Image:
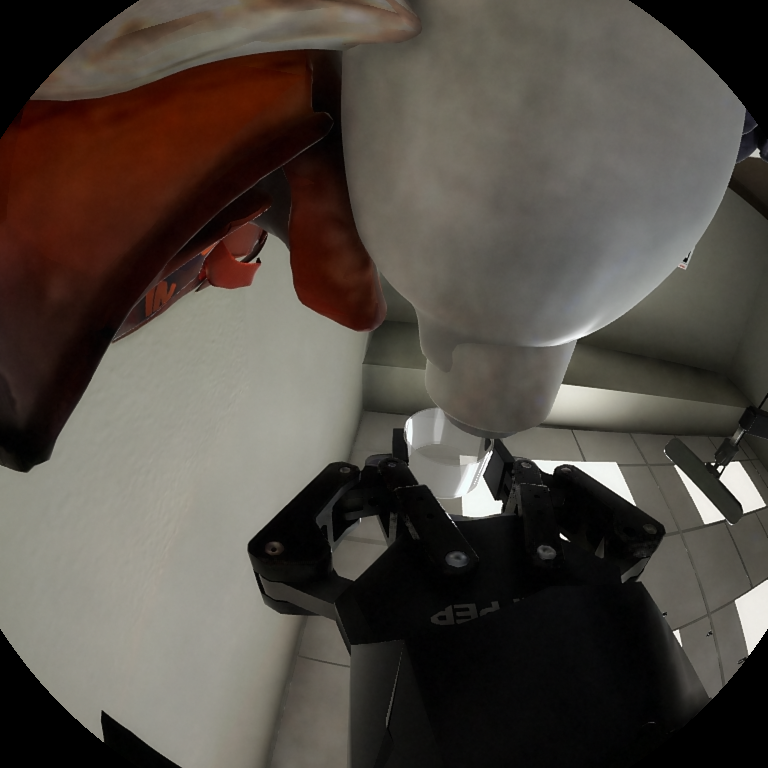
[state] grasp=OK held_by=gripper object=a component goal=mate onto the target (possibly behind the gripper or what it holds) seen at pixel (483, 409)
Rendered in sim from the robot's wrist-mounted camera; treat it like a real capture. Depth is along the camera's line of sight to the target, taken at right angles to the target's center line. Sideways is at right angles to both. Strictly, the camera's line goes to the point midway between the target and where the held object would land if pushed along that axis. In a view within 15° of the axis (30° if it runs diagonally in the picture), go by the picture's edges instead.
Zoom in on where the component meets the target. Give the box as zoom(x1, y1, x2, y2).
zoom(330, 260, 550, 480)
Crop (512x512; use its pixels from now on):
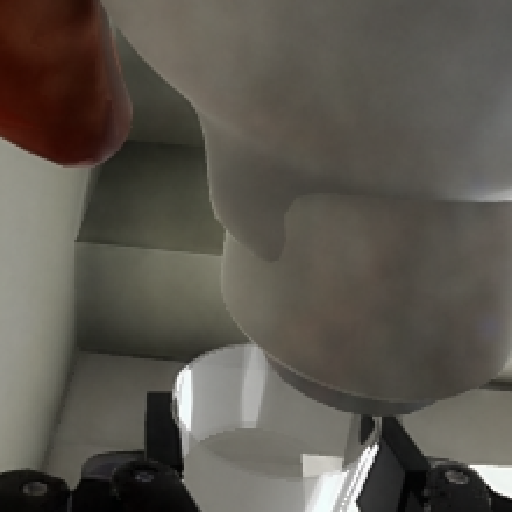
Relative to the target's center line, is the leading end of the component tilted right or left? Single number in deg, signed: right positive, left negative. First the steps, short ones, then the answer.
Leading end at (278, 403)
20 mm back along its center line: (264, 470)
If it were straight, that would be at (263, 466)
The difference has a component of 1.8 px right
At about 4.28 px/mm, that's 1.8 / 4.28 = 0.4 mm
Its back end leans asin(0.4 / 20) = 1° that way, so its leading end points left
=> -1
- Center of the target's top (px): (357, 347)
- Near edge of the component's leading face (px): (254, 475)
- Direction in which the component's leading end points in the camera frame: [0.03, -0.86, -0.51]
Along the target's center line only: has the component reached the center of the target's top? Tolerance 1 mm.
No
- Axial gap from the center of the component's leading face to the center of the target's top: 18.3 mm
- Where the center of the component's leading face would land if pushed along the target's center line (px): (293, 336)
